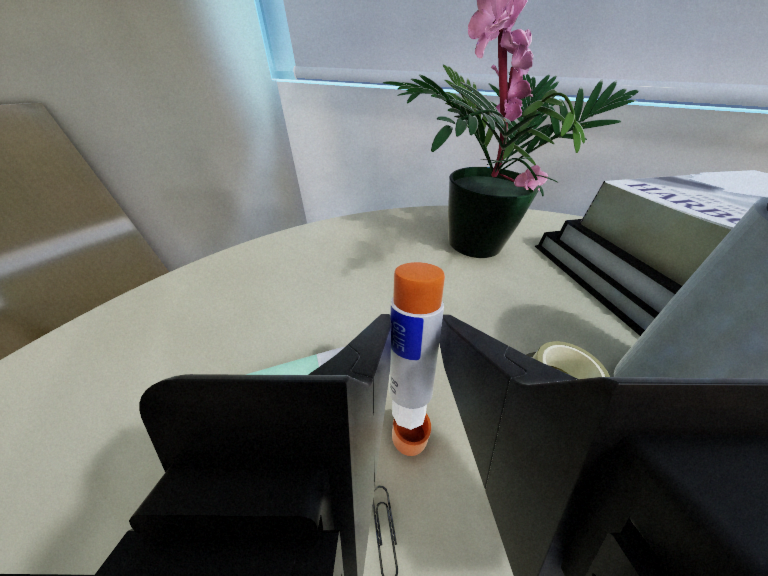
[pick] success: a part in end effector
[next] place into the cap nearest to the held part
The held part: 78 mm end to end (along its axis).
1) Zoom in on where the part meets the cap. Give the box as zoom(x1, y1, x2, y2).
zoom(320, 290, 490, 460)
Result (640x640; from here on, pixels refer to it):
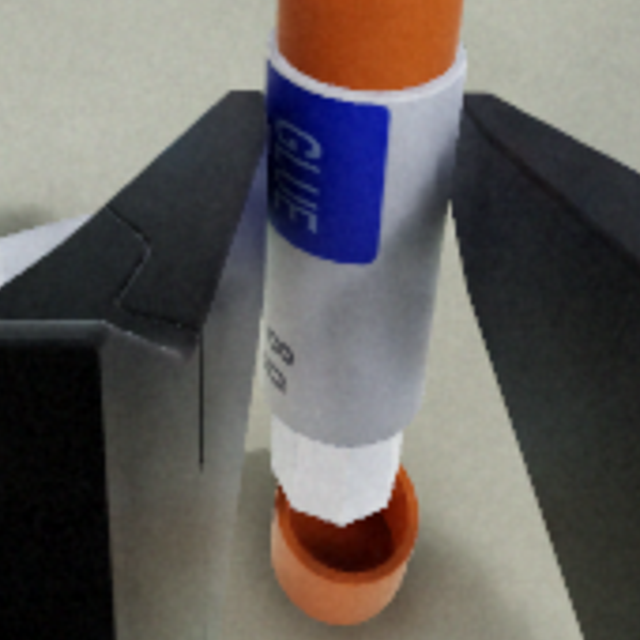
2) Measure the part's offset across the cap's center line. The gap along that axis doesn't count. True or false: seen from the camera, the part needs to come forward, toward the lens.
False
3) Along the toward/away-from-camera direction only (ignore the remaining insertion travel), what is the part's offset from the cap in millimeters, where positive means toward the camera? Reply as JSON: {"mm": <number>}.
{"mm": 3.7}
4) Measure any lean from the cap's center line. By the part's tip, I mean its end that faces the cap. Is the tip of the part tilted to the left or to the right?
The tip is tilted to the right.
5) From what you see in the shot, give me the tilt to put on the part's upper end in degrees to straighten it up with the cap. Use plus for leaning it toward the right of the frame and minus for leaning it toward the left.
5°
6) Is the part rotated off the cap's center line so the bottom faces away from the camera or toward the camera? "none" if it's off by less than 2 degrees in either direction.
toward
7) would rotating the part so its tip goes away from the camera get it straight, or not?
yes
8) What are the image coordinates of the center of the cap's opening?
x=347, y=505
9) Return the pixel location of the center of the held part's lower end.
x=334, y=465
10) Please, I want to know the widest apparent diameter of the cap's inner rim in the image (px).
134 px
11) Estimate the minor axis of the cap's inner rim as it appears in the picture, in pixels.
120 px
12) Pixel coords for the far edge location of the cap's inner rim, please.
x=359, y=445
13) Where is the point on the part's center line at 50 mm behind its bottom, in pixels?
x=357, y=161
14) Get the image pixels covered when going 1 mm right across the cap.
6.9
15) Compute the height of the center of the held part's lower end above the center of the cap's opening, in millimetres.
20.5 mm
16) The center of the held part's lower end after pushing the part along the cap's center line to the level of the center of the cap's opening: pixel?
x=323, y=524
